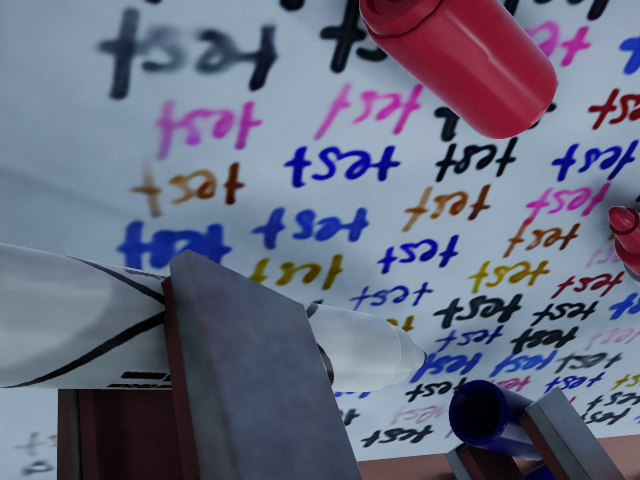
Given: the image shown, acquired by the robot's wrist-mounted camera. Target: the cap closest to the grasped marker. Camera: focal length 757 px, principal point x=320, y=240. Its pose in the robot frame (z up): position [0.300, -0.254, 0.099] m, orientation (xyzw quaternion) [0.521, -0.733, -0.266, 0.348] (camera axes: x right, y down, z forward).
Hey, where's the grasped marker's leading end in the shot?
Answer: x=425, y=358

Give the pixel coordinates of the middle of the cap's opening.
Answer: x=475, y=411

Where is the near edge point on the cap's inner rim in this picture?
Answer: x=499, y=421

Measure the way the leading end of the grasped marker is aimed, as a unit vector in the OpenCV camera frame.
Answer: [0.55, 0.17, 0.82]

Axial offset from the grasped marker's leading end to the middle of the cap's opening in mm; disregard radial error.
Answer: 21 mm

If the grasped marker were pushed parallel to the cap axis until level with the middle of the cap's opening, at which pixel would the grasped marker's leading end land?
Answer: x=471, y=377

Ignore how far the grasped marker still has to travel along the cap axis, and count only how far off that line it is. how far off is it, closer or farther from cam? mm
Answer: farther, 4 mm

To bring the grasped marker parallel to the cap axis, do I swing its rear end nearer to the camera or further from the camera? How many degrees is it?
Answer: 10° further

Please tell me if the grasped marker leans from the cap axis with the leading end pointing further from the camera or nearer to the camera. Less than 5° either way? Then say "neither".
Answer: further

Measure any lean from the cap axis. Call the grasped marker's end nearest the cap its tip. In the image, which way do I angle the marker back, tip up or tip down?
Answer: Tip down

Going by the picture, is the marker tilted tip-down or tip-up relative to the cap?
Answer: tip-up

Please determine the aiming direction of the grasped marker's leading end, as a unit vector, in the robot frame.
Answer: [-0.86, -0.44, -0.25]

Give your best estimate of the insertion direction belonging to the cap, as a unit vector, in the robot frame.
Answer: [-0.87, -0.49, -0.03]

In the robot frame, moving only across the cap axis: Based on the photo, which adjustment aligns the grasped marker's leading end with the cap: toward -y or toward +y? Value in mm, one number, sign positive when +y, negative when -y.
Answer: 2

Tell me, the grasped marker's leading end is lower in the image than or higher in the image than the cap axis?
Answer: higher

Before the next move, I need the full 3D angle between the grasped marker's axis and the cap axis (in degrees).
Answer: 13

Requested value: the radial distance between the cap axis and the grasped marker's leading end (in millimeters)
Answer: 9
